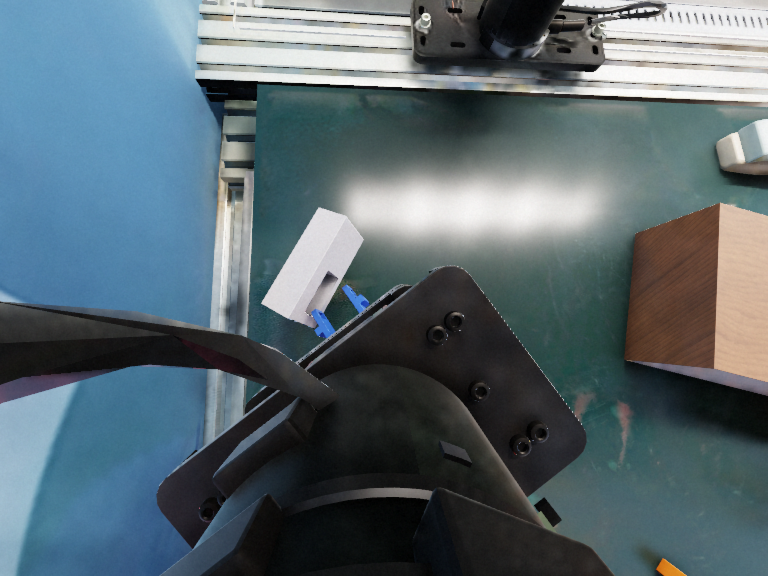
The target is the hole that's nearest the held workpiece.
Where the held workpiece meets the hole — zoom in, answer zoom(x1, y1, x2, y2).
zoom(280, 250, 380, 350)
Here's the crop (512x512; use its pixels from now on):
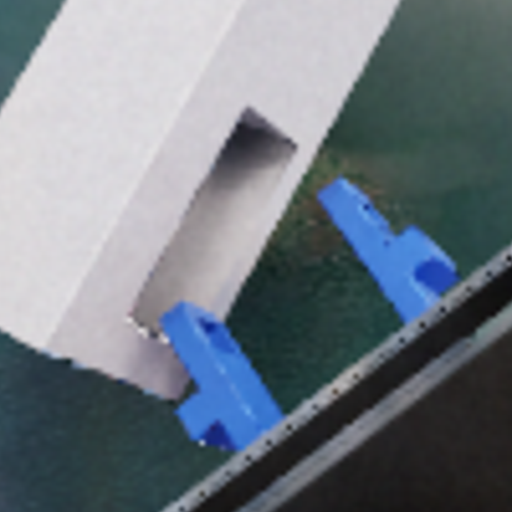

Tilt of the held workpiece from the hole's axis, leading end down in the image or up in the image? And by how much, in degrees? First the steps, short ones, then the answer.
Leading end at (263, 254)
10 mm back along its center line: (302, 312)
If it were straight, that would be at (321, 283)
The difference has a component of 35.1 px down in the image
At about 7.76 px/mm, that's 35.1 / 7.76 = 4.5 mm
Its rear end leans asin(4.5 / 10) = 27° that way, so its leading end points up in the image
Final answer: Up, 27°

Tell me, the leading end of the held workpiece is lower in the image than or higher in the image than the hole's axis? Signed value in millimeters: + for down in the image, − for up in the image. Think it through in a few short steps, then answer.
Leading end at (263, 254), hole at (215, 229)
Gap along the axis ≈ 8.5 mm
Pushed straight in, it lands at (215, 231)
Its miss has a component of 1.5 px down in the image
Scale that way ≈ 7.46 px/mm
Offset = 1.5 / 7.46 = 0.2 mm
Final answer: 0.2

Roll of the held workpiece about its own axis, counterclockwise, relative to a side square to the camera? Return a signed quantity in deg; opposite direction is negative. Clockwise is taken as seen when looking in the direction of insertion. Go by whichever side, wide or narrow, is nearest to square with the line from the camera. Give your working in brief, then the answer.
Across its leading end, its midline runs from (174, 324) to (352, 185)
Square to the camera, that would run from (165, 318) to (357, 192)
So it's rolled about 11° counterclockwise
Final answer: 11

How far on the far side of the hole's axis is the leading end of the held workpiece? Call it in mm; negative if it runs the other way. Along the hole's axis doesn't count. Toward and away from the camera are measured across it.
0.1

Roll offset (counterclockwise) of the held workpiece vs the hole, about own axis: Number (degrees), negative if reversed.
0

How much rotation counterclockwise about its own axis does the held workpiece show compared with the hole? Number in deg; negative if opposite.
0

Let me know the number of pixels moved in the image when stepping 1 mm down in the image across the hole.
7.5

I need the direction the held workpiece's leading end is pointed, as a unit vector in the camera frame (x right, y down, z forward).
[-0.57, -0.74, 0.35]
